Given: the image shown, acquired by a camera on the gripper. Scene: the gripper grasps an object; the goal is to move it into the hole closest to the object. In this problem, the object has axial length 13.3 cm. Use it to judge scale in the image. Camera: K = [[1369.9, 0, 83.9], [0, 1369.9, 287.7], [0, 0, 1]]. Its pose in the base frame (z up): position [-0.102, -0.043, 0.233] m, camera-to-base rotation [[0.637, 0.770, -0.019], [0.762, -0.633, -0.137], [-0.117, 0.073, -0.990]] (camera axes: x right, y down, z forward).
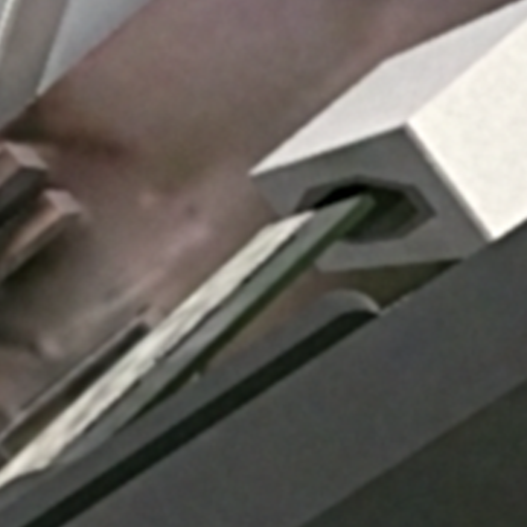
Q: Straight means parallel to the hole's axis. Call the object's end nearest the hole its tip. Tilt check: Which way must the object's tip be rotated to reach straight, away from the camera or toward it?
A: The tip must be rotated 6° toward the camera.
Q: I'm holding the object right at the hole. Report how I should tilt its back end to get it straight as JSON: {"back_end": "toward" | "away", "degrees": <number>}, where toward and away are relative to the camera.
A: {"back_end": "away", "degrees": 6}
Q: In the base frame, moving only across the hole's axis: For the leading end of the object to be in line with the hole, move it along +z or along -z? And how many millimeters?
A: -z, 13.3 mm
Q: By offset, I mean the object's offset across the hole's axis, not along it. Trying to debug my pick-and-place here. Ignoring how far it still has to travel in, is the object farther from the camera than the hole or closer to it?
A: Closer
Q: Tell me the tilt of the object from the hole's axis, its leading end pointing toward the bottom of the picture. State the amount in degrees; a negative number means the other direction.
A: -3
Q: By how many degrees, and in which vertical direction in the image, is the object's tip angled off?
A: 3° up
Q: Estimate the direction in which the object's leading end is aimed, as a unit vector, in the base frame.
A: [-0.04, 0.91, -0.41]
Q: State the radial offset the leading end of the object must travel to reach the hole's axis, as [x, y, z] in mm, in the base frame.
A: [3.9, -4.3, -13.3]
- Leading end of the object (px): (313, 217)
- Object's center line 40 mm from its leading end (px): (97, 419)
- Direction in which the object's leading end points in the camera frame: [0.71, -0.64, 0.29]
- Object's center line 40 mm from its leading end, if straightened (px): (82, 411)
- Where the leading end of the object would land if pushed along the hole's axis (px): (369, 170)
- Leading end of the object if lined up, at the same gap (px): (302, 256)
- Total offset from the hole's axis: 14.5 mm
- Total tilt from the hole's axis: 7°
